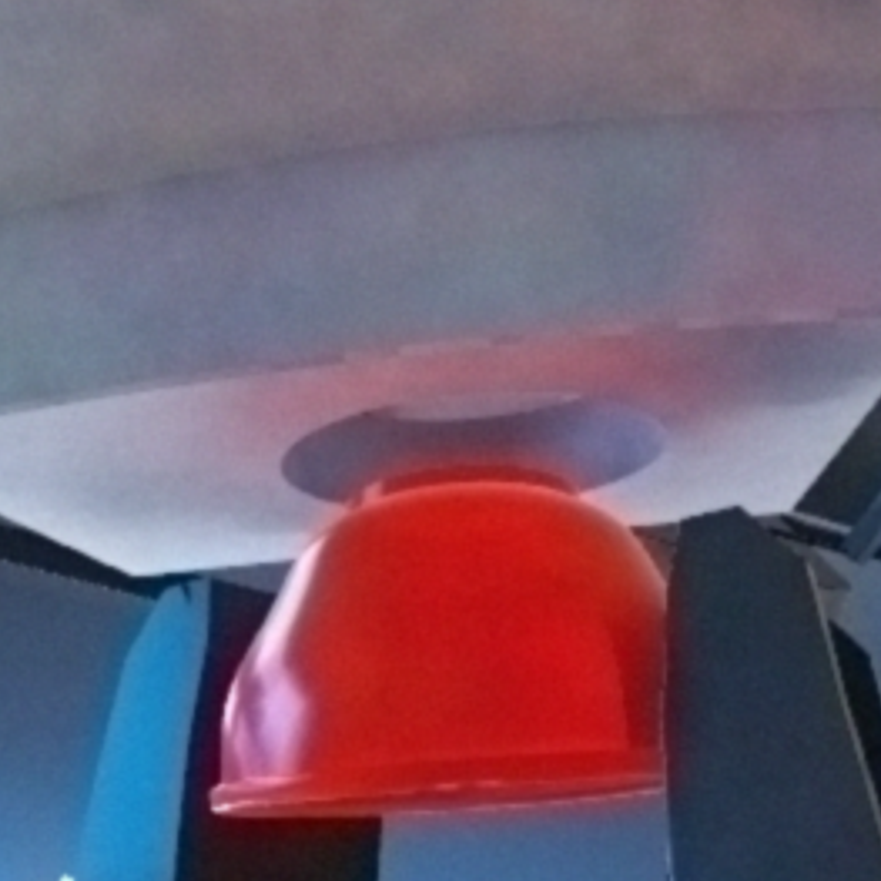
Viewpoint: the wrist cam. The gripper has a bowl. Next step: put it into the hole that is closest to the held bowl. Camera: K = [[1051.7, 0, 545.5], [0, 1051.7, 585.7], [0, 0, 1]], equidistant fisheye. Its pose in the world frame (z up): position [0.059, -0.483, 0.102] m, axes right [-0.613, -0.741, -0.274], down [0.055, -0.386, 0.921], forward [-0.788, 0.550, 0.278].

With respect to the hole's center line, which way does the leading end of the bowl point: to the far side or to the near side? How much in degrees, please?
4 degrees to the far side

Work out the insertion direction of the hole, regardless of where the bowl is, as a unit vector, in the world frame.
[-0.13, 0.54, -0.83]

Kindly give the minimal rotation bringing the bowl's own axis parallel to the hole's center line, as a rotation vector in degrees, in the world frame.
[-2, -3, -1]

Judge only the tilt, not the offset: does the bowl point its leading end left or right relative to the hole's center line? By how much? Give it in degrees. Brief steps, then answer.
Leading end at [462, 507]
20 mm back along its center line: [477, 722]
If it were straight, that would be at [480, 723]
The difference has a component of 2.3 px left
At about 11.24 px/mm, that's 2.3 / 11.24 = 0.2 mm
Its back end leans asin(0.2 / 20) = 1° that way, so its leading end points right
Answer: 1 degree right

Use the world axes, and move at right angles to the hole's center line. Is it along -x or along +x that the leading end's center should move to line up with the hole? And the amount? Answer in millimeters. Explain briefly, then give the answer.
Move right ≈ 1.5 mm, along [-0.67, -0.67, -0.33]
Move to the far side ≈ 6.8 mm, along [-0.73, 0.51, 0.45]
x: 1.5 × -0.67 + 6.8 × -0.73 = -6.0 mm
Answer: 6.0 mm -x

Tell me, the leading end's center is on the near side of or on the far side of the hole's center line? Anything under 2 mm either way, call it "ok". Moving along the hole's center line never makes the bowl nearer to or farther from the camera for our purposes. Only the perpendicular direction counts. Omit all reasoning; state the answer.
Near side

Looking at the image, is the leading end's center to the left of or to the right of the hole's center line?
Left

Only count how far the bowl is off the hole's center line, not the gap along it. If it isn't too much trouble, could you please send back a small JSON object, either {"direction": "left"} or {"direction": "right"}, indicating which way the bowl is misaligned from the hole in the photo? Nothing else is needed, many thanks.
{"direction": "left"}

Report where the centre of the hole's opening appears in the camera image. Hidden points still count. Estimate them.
[474, 461]

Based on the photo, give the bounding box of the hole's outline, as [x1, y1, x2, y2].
[280, 391, 666, 511]

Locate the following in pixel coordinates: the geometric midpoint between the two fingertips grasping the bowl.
[498, 617]

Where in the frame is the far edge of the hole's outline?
[477, 509]

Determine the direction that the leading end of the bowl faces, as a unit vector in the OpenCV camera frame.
[-0.08, -0.97, 0.24]

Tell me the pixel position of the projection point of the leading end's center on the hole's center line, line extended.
[479, 523]

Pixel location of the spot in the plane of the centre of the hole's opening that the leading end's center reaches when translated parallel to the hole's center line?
[458, 441]

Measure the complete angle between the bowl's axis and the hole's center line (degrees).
4
